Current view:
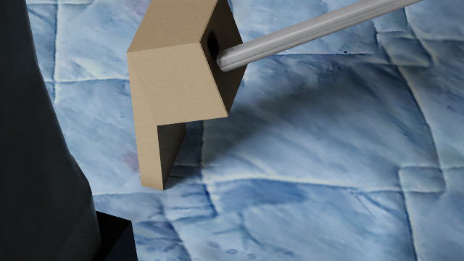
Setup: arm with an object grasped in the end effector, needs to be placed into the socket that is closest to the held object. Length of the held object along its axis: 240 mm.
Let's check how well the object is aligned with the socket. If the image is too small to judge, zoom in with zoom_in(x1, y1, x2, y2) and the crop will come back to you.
zoom_in(180, 0, 290, 110)
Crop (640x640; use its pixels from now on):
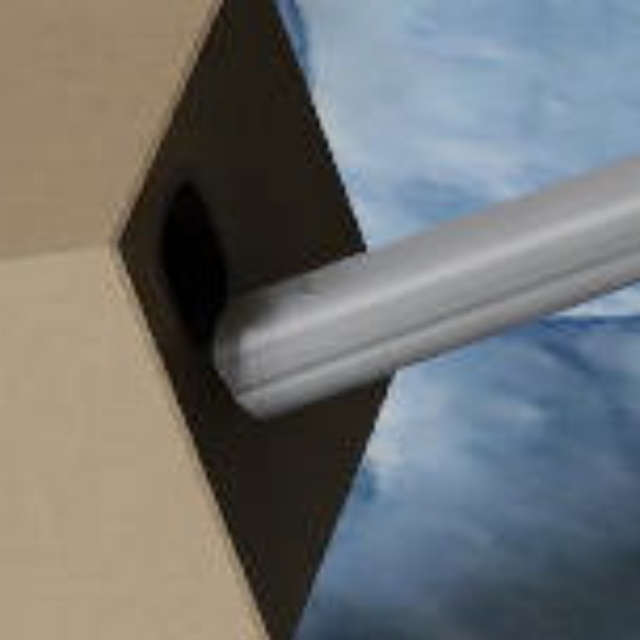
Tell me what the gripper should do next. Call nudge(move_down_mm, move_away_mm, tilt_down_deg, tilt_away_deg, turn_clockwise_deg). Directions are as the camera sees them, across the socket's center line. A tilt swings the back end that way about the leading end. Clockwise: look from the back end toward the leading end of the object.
nudge(-7.0, -1.5, 11, 4, 0)
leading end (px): (237, 363)
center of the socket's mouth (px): (194, 264)
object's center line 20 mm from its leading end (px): (495, 270)
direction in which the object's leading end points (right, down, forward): [-0.86, 0.29, 0.42]
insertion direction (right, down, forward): [-0.92, 0.11, 0.37]
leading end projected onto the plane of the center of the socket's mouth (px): (216, 366)
